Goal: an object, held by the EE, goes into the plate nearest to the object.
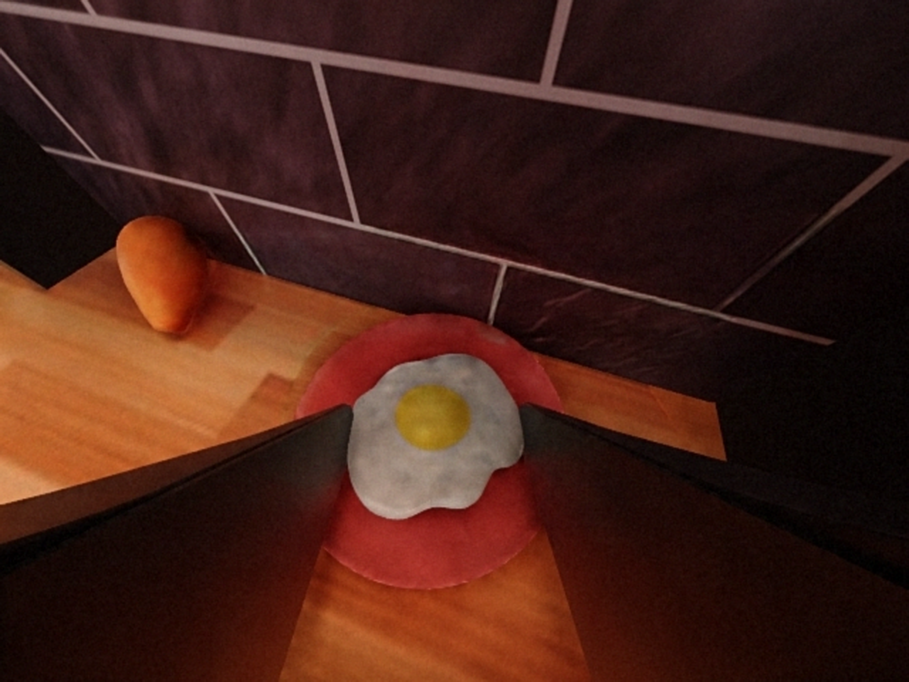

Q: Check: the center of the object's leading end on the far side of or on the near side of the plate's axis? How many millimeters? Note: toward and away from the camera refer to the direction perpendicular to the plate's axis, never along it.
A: 4 mm to the near side
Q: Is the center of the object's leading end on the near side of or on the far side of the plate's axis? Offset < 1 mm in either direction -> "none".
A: near side
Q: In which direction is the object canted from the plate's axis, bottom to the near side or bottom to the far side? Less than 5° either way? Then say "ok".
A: near side
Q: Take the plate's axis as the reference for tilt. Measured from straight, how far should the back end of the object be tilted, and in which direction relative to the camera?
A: 8°, toward the camera
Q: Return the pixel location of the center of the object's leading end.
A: x=434, y=424
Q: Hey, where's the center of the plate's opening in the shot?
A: x=435, y=417
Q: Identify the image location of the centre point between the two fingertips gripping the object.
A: x=435, y=412
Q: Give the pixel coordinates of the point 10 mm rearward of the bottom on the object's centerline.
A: x=434, y=409
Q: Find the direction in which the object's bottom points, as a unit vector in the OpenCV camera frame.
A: [-0.04, 0.67, 0.74]
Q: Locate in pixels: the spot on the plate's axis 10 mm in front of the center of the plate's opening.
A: x=435, y=407
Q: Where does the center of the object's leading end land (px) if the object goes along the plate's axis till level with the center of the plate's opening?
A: x=434, y=428
